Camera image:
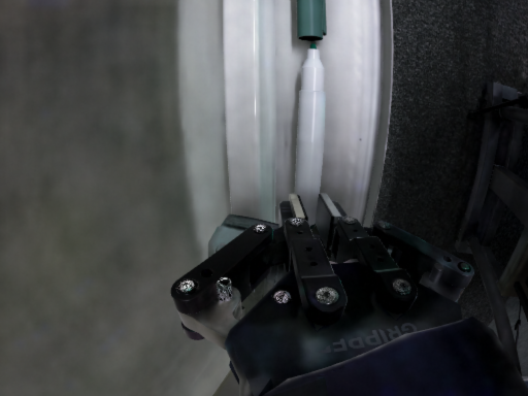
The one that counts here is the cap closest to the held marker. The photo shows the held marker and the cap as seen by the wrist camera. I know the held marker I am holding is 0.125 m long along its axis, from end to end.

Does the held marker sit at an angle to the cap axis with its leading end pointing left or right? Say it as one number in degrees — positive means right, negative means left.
1
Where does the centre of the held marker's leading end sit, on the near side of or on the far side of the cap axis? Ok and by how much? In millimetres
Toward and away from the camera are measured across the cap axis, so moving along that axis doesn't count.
Unclear from this view: somewhere between 4 mm to the near side and 8 mm to the far side. I'd look again from closer, or from another side.
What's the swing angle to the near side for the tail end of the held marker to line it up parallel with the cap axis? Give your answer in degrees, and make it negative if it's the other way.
0
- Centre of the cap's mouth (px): (310, 38)
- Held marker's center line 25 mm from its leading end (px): (312, 83)
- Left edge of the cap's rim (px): (298, 38)
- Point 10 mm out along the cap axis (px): (310, 53)
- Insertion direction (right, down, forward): [-0.01, -0.91, -0.42]
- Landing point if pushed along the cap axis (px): (313, 38)
